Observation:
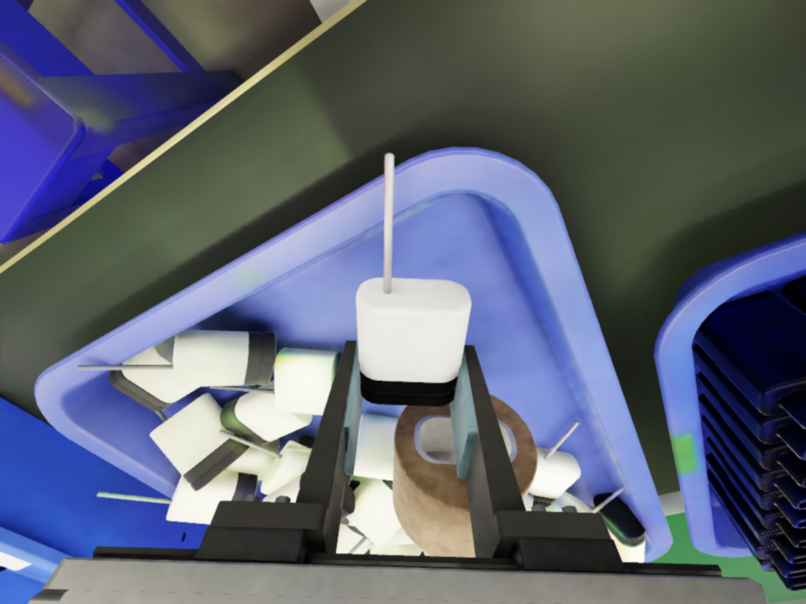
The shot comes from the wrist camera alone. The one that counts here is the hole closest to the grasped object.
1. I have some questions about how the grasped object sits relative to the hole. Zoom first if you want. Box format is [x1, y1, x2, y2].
[200, 90, 670, 560]
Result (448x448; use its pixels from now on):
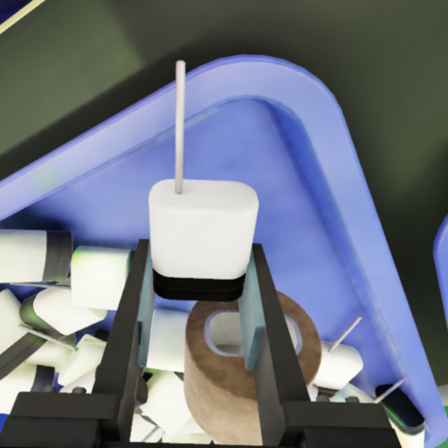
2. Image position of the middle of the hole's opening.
(252, 332)
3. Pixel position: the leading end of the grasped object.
(198, 282)
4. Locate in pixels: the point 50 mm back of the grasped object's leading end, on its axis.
(204, 185)
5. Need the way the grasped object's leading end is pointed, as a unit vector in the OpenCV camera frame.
[-0.04, 0.82, 0.57]
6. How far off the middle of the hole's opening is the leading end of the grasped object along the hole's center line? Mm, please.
28 mm
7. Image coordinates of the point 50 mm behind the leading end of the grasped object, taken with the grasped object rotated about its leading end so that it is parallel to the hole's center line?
(204, 185)
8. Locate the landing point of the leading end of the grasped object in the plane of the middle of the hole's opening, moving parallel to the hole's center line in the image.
(195, 322)
